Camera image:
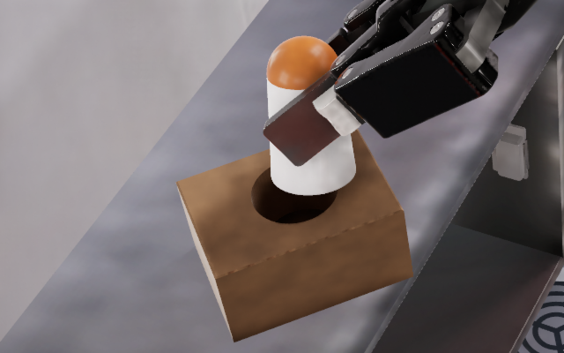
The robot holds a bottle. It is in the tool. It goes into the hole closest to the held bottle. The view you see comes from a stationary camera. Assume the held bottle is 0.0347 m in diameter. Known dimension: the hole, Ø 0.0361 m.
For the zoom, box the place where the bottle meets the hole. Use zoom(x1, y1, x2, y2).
zoom(160, 0, 430, 270)
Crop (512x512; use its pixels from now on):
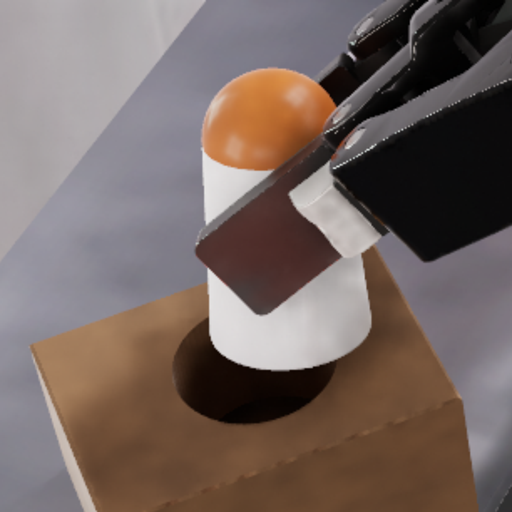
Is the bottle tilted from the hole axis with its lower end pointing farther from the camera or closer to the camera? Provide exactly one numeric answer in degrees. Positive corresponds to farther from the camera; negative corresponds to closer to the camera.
-15
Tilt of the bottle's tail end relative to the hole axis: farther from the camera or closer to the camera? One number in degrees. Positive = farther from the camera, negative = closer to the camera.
15
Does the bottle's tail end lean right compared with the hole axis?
yes
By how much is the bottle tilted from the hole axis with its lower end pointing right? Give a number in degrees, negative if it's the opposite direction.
-5
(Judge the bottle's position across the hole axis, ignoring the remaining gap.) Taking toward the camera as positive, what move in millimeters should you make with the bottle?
2.3 mm
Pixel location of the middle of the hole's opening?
(254, 361)
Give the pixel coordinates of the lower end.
(291, 329)
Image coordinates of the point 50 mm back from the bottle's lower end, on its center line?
(270, 120)
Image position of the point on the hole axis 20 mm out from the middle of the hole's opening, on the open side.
(240, 296)
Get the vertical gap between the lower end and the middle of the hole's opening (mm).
4.9 mm
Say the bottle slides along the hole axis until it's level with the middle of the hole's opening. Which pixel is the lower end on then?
(294, 344)
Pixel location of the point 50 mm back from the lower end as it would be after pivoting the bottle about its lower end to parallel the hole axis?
(255, 158)
